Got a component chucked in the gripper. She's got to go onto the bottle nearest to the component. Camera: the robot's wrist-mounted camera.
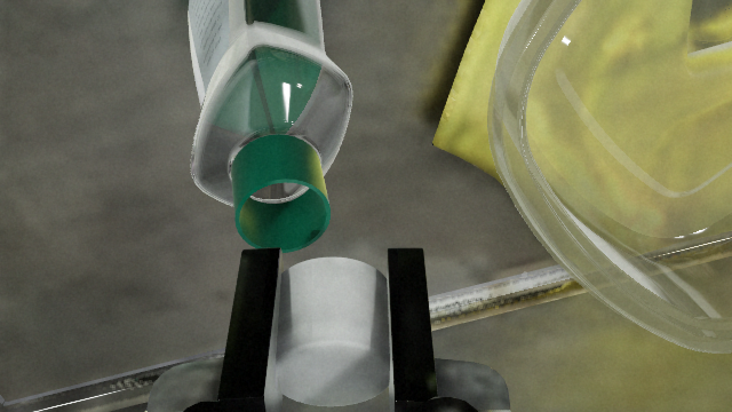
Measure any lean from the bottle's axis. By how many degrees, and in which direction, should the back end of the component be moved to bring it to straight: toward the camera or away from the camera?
9°, toward the camera
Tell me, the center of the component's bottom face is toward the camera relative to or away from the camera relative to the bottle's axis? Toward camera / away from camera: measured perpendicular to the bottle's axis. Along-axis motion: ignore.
away
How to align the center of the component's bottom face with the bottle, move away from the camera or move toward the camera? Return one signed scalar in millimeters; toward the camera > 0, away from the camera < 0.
2.7
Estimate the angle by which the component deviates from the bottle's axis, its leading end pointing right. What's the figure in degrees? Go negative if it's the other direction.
8
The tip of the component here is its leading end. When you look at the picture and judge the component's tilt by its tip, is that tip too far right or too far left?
The tip is too far right.
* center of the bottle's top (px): (283, 217)
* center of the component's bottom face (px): (331, 292)
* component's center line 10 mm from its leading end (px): (331, 336)
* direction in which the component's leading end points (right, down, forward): [-0.03, -0.75, 0.66]
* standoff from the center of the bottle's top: 21.7 mm
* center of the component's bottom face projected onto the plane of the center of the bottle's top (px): (317, 221)
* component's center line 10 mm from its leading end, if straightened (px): (339, 330)
